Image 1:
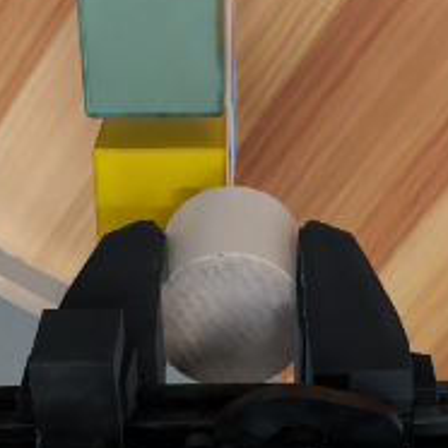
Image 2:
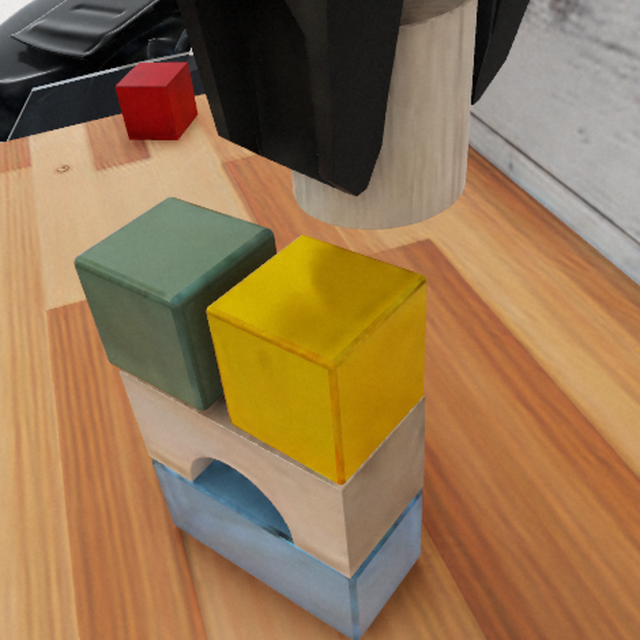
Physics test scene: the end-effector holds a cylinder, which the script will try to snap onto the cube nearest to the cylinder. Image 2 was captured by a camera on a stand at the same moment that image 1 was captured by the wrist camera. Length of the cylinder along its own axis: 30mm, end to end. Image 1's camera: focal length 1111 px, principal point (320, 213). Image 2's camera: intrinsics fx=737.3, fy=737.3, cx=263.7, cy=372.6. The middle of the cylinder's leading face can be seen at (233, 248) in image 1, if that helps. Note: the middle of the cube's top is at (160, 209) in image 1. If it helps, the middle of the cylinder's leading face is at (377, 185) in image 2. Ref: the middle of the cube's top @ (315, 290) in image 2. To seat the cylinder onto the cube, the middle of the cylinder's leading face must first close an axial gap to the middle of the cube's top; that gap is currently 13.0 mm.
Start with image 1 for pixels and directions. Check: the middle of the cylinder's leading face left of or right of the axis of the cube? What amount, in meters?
right, 0.0159 m
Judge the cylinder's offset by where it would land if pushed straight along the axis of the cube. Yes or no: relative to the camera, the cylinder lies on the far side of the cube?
Yes
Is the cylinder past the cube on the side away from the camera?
Yes
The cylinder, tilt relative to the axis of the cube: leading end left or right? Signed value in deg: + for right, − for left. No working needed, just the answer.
-0.2
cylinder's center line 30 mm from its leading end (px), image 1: (230, 323)
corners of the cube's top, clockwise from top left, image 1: (90, 148), (226, 149), (226, 268), (97, 267)
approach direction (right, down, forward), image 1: [-0.05, -0.42, 0.90]
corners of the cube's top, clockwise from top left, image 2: (201, 308), (301, 229), (430, 272), (332, 367)
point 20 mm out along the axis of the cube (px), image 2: (305, 186)
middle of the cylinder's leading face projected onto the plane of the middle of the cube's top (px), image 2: (379, 249)
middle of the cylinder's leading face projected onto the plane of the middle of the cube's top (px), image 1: (234, 221)
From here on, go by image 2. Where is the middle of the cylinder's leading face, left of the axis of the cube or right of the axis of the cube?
right
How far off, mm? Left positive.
-11.6 mm
